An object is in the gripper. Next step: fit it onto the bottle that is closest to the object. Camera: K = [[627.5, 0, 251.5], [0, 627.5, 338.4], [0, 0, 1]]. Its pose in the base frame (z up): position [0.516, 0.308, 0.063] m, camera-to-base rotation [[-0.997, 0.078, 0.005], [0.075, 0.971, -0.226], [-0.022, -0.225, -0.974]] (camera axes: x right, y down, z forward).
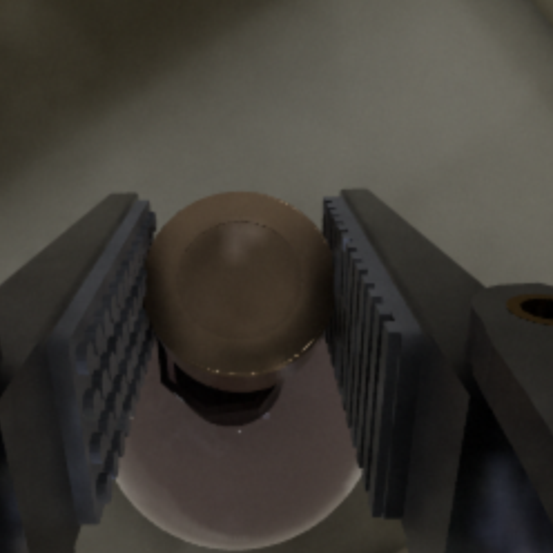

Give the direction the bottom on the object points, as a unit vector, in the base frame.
[0.02, 0.01, -1.00]
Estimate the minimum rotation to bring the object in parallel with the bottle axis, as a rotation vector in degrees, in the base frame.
[-1, 1, 0]
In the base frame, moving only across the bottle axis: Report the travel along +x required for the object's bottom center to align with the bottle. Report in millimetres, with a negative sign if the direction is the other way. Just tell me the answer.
+3.7
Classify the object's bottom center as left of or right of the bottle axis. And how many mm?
3.2 mm right
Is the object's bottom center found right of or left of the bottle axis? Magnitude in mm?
3.2 mm right
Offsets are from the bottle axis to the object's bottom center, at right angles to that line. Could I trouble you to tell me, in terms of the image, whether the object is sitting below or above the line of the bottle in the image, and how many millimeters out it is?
Above, 6.5 mm
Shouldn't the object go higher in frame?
No
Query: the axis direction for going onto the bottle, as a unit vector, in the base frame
[0.00, 0.00, -1.00]
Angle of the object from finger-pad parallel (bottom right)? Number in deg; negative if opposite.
+0.1
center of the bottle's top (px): (222, 347)
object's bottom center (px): (241, 307)
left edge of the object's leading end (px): (155, 307)
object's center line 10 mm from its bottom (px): (240, 288)
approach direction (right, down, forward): [0.02, 0.23, 0.97]
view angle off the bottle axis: 12.8°
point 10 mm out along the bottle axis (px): (218, 334)
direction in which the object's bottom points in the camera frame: [0.00, 0.24, 0.97]
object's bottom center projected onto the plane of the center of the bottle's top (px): (241, 310)
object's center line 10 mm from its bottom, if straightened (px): (238, 289)
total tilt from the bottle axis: 1.5°
